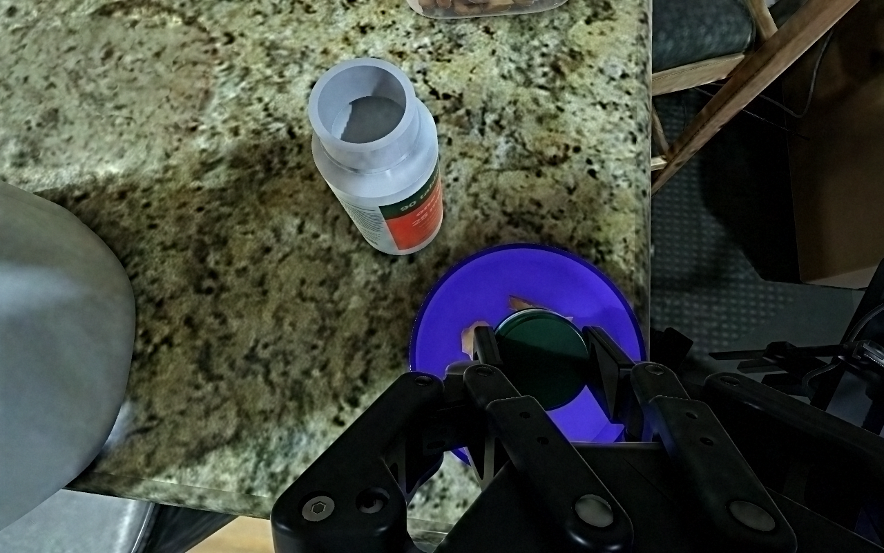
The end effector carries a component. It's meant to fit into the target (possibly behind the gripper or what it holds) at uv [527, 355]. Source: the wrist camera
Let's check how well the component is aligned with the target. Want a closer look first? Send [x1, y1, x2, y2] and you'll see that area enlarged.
[250, 153, 650, 553]
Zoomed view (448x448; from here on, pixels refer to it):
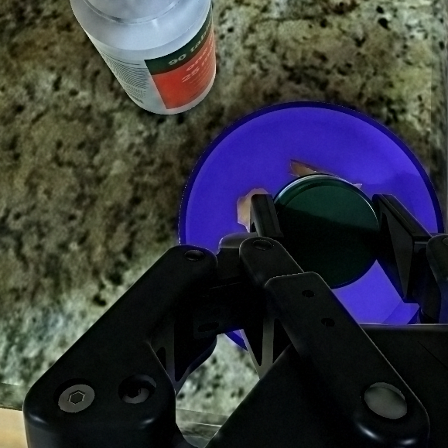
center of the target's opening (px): (310, 226)
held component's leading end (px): (318, 225)
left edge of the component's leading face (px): (265, 225)
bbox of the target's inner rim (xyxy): [185, 107, 438, 362]
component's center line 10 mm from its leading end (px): (324, 232)
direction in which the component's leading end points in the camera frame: [0.02, -0.07, 1.00]
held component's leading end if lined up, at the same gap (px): (322, 224)
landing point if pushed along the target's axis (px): (306, 227)

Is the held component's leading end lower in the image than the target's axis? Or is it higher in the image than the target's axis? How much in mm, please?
lower, 0.4 mm

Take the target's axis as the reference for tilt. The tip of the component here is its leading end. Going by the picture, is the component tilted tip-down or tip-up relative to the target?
tip-up

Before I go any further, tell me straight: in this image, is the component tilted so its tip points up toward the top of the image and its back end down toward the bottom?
Yes
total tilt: 17 deg
